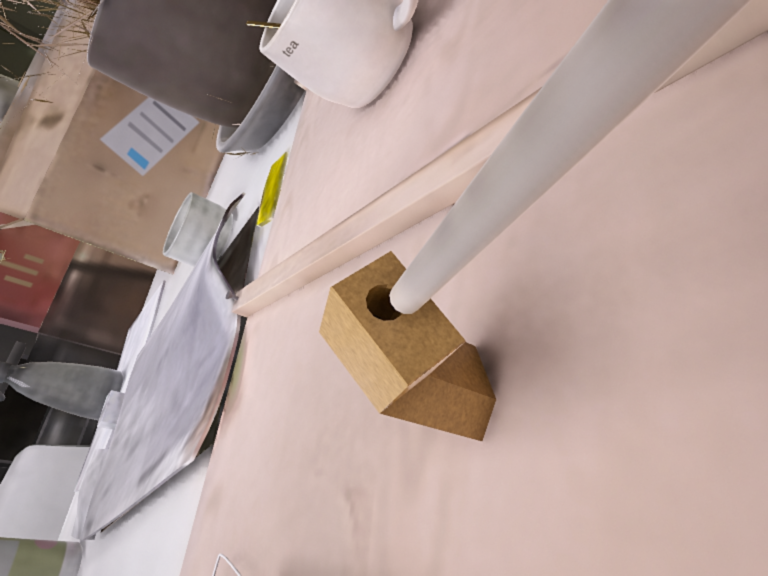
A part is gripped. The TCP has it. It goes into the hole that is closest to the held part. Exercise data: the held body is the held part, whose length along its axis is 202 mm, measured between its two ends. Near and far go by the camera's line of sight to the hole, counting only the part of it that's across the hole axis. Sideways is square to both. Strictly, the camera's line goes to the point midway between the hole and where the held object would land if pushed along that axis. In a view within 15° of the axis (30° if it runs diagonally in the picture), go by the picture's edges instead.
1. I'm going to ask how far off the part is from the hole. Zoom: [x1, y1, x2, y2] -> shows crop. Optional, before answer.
[340, 220, 460, 340]
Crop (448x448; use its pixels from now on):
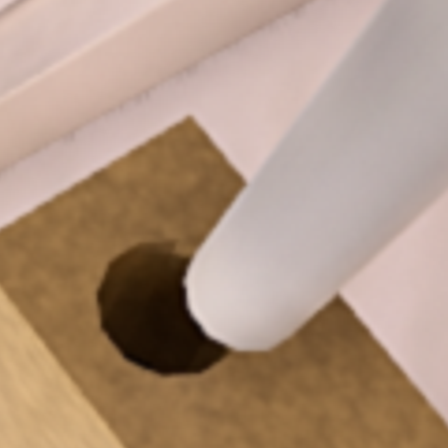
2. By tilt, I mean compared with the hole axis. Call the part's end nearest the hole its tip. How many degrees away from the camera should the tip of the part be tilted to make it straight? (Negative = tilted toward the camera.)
3°
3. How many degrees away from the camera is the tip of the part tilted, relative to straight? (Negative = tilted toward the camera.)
-3°
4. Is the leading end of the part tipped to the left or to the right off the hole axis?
Left
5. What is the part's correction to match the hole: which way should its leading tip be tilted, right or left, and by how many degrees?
Right, 6 degrees
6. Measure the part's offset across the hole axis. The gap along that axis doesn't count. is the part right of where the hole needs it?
yes
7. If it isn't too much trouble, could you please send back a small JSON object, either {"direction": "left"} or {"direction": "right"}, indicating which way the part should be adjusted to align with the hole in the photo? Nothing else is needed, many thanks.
{"direction": "left"}
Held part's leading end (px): (243, 294)
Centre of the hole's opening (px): (170, 306)
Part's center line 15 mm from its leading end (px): (339, 188)
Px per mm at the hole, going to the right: 15.3
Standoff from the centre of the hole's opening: 3 mm
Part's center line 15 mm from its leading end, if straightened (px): (310, 185)
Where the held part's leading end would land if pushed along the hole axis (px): (230, 315)
